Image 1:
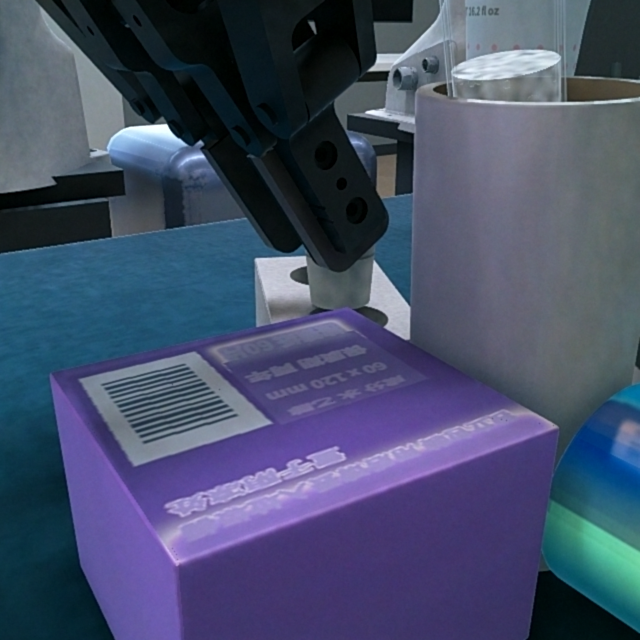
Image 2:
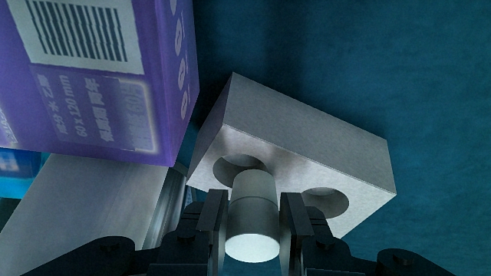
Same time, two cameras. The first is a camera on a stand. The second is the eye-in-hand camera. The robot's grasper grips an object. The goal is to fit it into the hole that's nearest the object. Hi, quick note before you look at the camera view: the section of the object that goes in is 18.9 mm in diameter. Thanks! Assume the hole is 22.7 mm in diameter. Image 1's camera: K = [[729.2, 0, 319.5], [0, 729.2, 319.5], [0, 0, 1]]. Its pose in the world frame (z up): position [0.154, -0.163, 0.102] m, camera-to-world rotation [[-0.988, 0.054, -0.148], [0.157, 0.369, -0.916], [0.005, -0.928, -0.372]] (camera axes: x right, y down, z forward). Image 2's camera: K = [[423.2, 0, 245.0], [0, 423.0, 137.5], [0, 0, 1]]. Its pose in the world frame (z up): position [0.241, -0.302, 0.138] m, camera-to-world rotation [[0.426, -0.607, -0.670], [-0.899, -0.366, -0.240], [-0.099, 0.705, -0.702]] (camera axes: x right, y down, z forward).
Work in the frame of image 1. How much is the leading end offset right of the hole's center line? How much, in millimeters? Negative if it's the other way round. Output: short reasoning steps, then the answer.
Leading end at (340, 301), hole at (347, 318)
Gap along the axis ≈ 2.8 mm
Pushed straight in, it lands at (340, 310)
Its miss has a component of 7.3 px left
Scale that way ≈ 3.57 px/mm
Offset = 7.3 / 3.57 = 2.0 mm
So: -2.0
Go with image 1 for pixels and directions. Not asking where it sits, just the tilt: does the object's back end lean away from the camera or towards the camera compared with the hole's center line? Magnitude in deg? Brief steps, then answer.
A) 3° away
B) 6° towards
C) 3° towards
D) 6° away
Leading end at (340, 301)
10 mm back along its center line: (340, 267)
If it were straight, that would be at (340, 267)
The difference has a component of 0.6 px away from the camera
At about 1.1 px/mm, that's 0.6 / 1.1 = 0.5 mm
Its back end leans asin(0.5 / 10) = 3° that way, so its leading end points towards the camera
So: A
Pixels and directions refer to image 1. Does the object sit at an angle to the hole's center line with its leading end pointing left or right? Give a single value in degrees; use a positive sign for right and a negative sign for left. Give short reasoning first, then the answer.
Leading end at (340, 301)
10 mm back along its center line: (340, 267)
If it were straight, that would be at (340, 267)
The difference has a component of 0.8 px left
At about 3.6 px/mm, that's 0.8 / 3.6 = 0.2 mm
Its back end leans asin(0.2 / 10) = 1° that way, so its leading end points right
So: 1
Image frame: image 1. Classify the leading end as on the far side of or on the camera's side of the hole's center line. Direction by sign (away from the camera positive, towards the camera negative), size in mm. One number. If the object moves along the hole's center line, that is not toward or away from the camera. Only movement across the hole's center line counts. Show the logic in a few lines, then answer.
Image 1: leading end at (340, 301), hole at (347, 318)
Image 2: leading end at (254, 182), hole at (240, 172)
Let g be the gap along the axis, d the offset away from image 1's camera, and s the offset to the right in image 1
s ≈ -2.1 mm
In image 1 it looks 4.7 mm out along the axis: 0.93 g + 0.37 d = 4.7
In image 2 it looks 6.1 mm across the axis (right is positive): 0.86 d - 0.51 s = 6.1
Solving: g = 2.7 mm, d = 5.8 mm
So: 5.8
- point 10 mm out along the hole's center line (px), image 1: (348, 284)
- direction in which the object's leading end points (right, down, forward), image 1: [0.02, 0.95, 0.32]
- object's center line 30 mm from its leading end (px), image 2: (252, 249)
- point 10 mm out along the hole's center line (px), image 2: (237, 192)
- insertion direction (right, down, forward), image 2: [0.10, -0.71, 0.70]
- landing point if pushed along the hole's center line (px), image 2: (255, 176)
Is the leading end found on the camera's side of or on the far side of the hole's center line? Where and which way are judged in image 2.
far side
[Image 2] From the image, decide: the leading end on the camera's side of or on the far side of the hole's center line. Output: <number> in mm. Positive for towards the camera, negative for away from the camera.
-1.4
